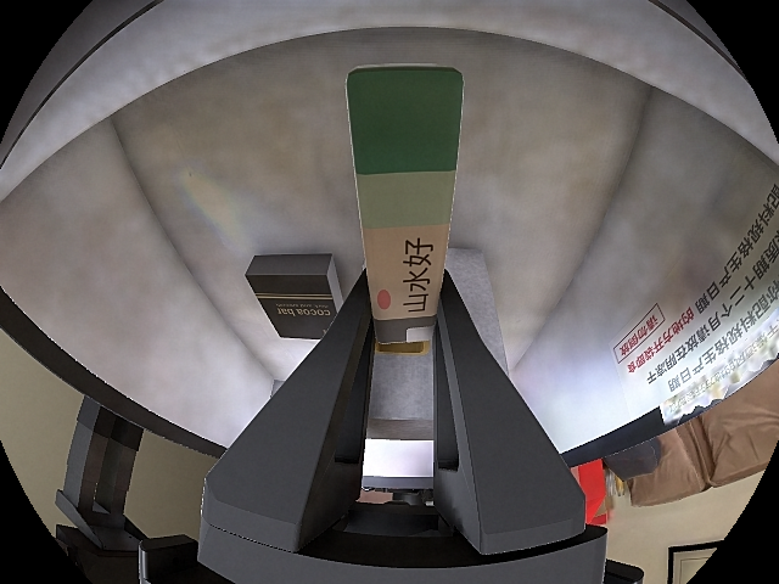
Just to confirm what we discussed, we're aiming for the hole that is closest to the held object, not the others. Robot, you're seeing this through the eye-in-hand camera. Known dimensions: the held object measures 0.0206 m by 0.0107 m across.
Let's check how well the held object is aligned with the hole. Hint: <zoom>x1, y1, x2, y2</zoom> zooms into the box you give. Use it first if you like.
<zoom>270, 100, 610, 440</zoom>
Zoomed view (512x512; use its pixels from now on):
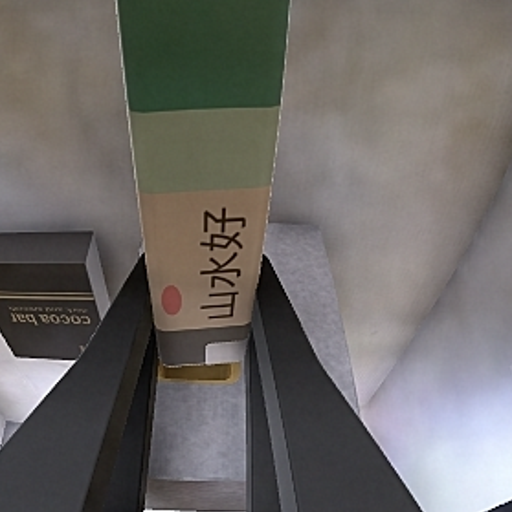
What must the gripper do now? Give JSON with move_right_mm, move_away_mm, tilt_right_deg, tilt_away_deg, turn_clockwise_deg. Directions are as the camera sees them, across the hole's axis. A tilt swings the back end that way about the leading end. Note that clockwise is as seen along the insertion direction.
{"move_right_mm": -1.8, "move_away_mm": 6.7, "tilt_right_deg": 0, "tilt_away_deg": 0, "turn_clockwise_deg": 7}
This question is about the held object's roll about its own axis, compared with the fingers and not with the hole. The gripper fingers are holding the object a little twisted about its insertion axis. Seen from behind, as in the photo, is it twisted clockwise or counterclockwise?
Counterclockwise
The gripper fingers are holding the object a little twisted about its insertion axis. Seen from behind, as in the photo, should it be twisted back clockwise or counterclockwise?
Clockwise
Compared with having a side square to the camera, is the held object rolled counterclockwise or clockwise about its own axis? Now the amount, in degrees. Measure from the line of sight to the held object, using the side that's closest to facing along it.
Counterclockwise, 6.7 degrees
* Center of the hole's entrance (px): (195, 362)
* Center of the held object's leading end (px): (202, 350)
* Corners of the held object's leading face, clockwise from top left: (160, 337), (239, 331), (245, 363), (162, 371)
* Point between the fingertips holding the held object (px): (204, 269)
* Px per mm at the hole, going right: 3.6
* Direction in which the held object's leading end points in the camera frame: [0.03, 0.65, 0.76]
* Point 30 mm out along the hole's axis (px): (195, 294)
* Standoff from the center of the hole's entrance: 17.0 mm
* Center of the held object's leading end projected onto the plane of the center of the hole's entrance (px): (201, 383)
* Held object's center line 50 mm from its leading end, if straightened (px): (205, 173)
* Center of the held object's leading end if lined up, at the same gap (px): (195, 327)
